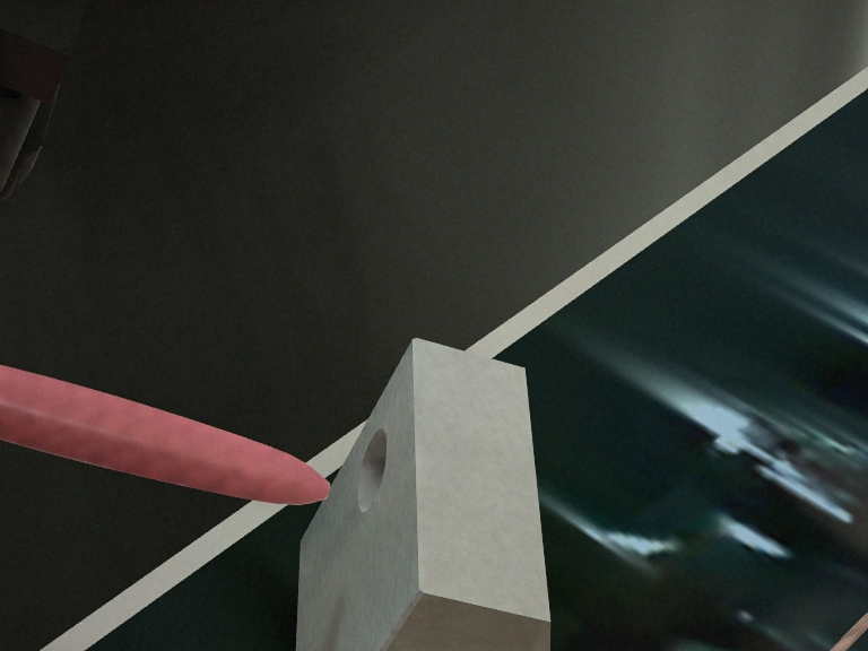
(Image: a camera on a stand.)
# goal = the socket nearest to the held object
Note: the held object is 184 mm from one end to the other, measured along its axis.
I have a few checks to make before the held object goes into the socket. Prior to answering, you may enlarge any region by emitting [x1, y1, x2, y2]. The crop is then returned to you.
[140, 361, 430, 651]
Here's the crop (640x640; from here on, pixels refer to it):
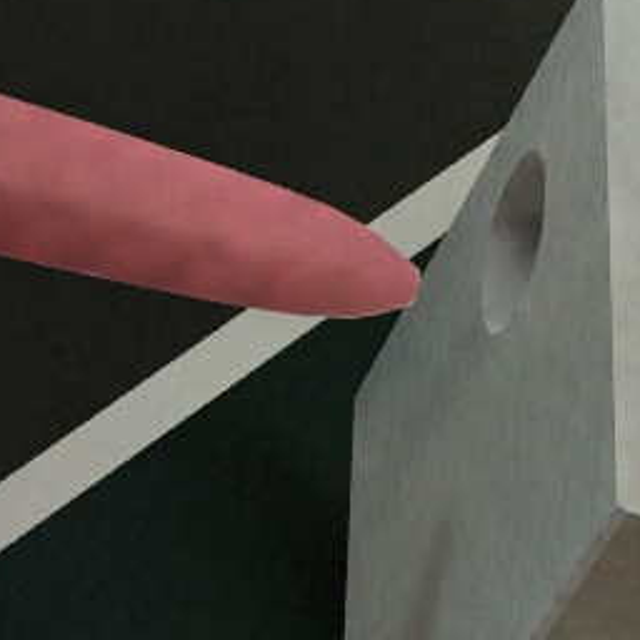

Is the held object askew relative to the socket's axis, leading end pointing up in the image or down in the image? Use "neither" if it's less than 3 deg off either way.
neither

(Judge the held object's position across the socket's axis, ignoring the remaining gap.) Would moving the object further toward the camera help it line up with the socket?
No

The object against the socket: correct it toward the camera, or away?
away
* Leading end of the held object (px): (414, 287)
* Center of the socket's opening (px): (513, 241)
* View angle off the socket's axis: 74 deg
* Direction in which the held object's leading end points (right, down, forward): [0.92, 0.28, 0.29]
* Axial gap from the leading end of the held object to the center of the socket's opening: 7.4 mm
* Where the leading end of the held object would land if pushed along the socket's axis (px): (507, 310)
